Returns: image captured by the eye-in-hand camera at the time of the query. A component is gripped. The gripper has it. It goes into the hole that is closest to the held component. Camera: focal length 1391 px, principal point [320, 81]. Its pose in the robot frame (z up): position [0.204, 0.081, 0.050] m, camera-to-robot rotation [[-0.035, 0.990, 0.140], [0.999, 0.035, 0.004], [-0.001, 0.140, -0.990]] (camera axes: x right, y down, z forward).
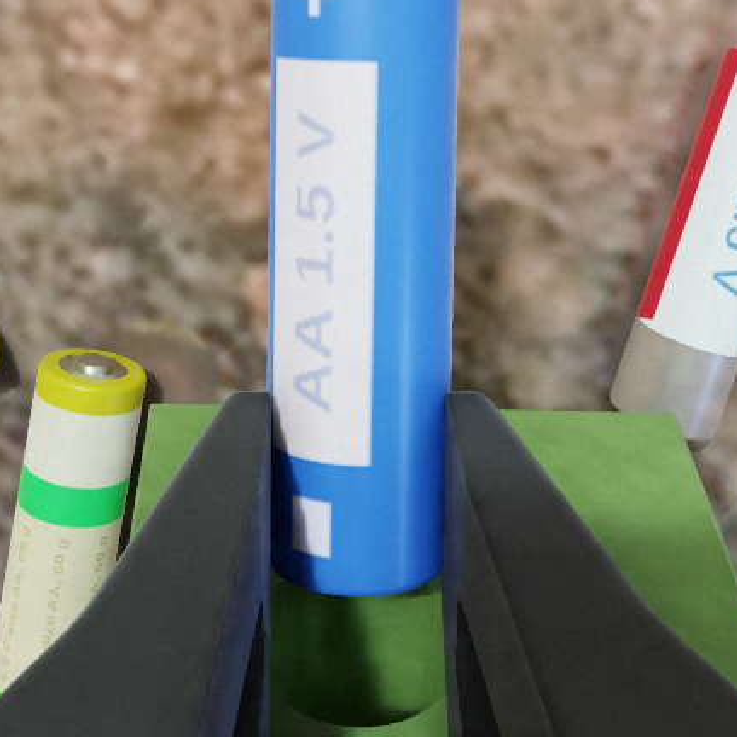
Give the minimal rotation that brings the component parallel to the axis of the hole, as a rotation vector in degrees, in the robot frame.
[0, 21, -1]
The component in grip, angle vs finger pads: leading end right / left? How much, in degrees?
1° left
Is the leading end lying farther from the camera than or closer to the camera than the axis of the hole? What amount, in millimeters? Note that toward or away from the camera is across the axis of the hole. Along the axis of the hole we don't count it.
0 mm
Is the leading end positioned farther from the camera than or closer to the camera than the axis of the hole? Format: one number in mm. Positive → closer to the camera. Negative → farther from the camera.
0
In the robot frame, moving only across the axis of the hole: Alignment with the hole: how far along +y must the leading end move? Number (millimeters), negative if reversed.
0
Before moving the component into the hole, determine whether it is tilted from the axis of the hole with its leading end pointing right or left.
right
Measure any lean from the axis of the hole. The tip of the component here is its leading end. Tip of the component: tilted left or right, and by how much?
Right by 2°
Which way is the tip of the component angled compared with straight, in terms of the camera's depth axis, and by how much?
Toward the camera, 20°
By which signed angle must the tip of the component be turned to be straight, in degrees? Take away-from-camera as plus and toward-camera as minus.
+20°
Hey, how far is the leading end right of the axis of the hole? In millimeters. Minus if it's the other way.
0
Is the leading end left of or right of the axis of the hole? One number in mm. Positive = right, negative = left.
0
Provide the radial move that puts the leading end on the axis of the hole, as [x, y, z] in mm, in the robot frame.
[0.0, 0.4, -0.1]
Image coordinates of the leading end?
[355, 564]
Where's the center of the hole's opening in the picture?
[356, 638]
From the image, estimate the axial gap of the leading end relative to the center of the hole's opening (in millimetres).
8
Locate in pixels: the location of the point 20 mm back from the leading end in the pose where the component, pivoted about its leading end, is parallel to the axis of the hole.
[367, 351]
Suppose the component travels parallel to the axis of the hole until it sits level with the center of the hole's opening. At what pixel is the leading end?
[351, 639]
